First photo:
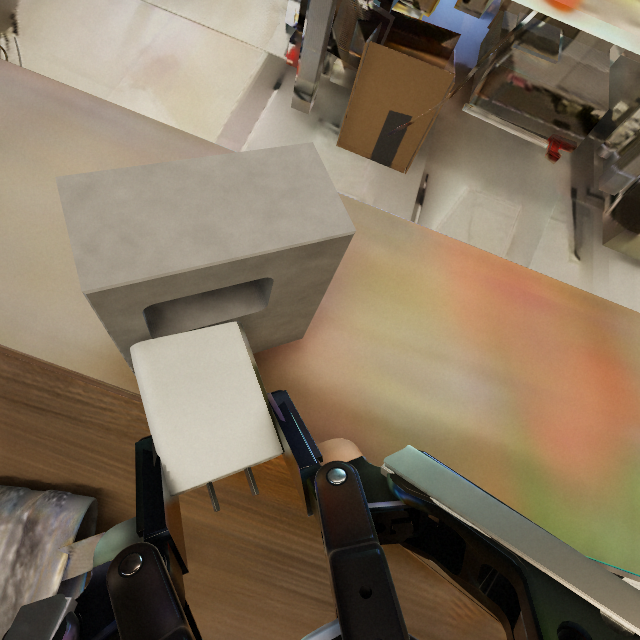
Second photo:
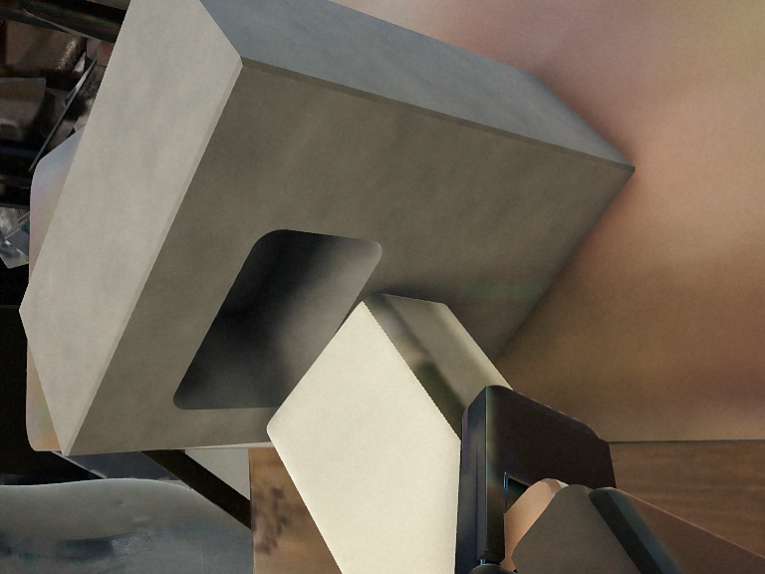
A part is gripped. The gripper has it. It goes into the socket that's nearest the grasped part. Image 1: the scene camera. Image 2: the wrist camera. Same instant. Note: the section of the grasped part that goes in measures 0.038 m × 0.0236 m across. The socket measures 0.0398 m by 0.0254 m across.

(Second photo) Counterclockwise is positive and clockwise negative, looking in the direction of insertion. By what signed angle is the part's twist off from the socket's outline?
-6°
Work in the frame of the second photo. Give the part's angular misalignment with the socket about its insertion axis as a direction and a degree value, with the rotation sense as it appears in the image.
clockwise 6 deg
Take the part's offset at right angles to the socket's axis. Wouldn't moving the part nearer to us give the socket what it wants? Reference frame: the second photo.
Yes
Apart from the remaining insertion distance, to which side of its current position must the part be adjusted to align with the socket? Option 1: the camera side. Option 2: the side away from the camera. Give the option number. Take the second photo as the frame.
1
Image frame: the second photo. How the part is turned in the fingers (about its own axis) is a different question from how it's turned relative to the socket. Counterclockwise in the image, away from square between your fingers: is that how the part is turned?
No
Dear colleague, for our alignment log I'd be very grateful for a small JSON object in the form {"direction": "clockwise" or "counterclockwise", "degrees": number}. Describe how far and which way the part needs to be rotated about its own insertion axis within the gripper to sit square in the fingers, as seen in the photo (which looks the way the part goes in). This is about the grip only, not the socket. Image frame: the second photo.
{"direction": "counterclockwise", "degrees": 9}
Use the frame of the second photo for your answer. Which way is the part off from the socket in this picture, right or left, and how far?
Right, 8 mm
